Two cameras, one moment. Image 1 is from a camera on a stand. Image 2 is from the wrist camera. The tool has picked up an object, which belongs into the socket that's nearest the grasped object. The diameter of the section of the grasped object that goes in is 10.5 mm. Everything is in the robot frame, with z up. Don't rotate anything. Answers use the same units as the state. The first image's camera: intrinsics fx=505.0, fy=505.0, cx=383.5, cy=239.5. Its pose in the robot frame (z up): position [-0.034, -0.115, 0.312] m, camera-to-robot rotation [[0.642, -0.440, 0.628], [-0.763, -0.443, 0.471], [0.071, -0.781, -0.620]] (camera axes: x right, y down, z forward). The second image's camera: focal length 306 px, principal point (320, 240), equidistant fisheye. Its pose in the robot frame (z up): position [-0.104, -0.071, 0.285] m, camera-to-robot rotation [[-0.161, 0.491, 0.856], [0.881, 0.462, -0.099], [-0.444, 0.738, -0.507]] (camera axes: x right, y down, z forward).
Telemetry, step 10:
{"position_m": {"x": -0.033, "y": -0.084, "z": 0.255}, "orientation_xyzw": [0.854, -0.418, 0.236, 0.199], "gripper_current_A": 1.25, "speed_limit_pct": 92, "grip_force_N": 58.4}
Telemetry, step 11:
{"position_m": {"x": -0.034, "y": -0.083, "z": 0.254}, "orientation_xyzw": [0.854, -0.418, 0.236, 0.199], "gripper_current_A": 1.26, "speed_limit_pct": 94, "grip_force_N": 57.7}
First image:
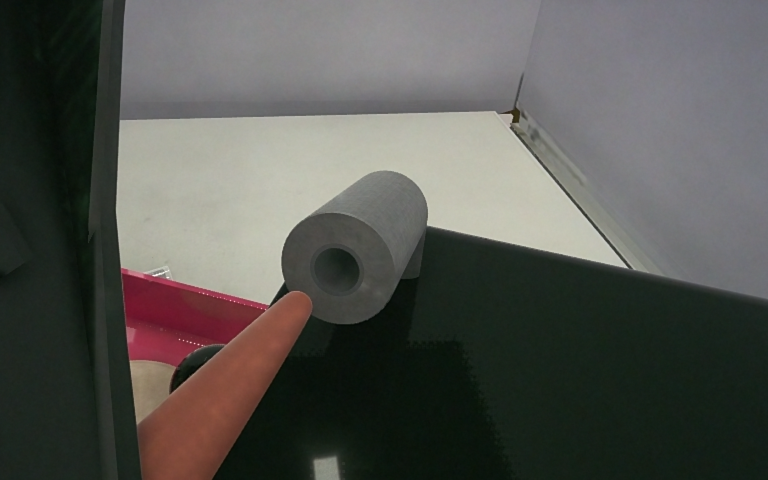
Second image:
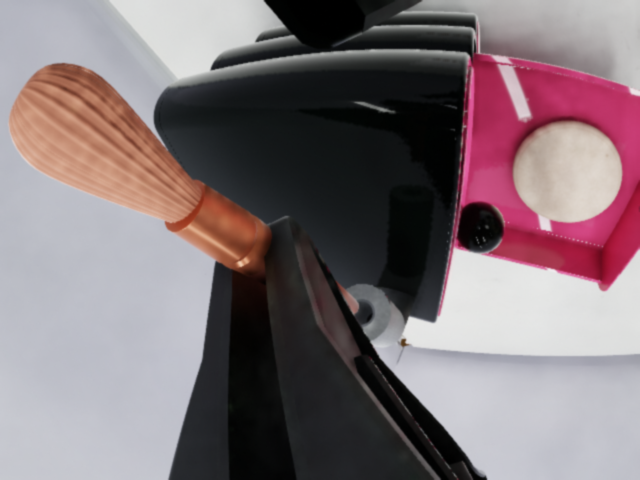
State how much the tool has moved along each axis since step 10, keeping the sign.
{"x": -0.001, "y": 0.001, "z": -0.001}
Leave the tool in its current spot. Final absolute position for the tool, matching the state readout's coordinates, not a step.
{"x": -0.034, "y": -0.083, "z": 0.254}
